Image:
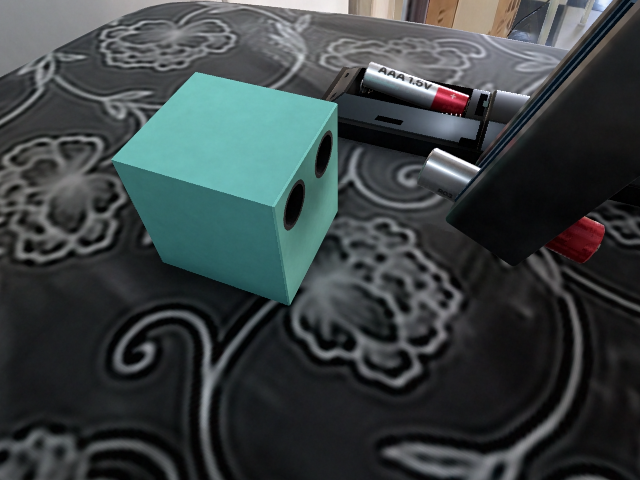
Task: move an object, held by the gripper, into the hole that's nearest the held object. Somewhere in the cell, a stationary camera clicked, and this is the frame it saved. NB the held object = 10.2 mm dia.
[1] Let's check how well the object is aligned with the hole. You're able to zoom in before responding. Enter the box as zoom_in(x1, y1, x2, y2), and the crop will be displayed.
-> zoom_in(200, 0, 480, 280)
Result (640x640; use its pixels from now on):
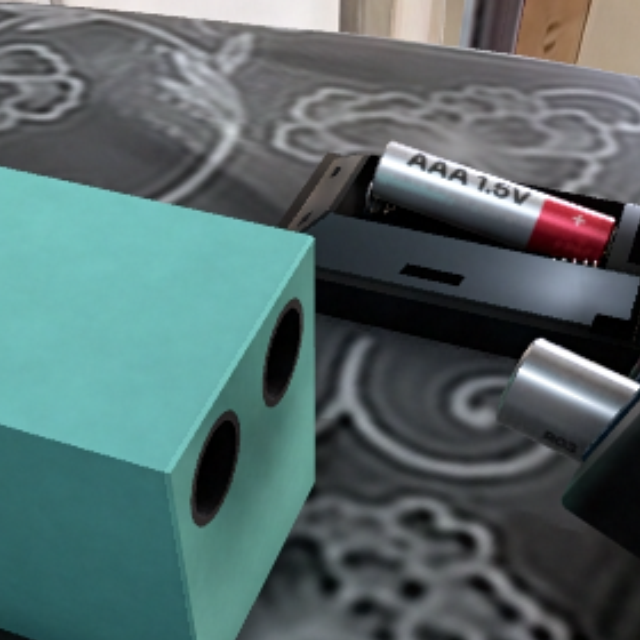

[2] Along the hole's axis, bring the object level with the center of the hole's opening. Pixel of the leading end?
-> (279, 320)

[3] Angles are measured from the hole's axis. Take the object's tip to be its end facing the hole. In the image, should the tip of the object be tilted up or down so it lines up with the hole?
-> down

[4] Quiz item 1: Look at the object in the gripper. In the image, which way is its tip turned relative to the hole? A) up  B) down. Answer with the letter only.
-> A

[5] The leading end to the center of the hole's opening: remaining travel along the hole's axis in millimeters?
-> 28.0 mm

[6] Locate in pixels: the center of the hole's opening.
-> (283, 353)

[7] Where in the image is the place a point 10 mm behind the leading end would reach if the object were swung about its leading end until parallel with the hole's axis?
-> (603, 400)

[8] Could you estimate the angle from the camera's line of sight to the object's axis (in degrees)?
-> 84.0

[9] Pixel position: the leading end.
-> (513, 378)

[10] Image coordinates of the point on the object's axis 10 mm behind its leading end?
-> (596, 417)

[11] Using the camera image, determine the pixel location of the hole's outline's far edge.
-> (296, 356)

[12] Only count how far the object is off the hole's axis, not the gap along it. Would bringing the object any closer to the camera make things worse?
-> Yes

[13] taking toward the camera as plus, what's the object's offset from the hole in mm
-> +4.8 mm

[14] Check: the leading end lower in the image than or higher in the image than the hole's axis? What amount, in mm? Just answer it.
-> 3.6 mm higher
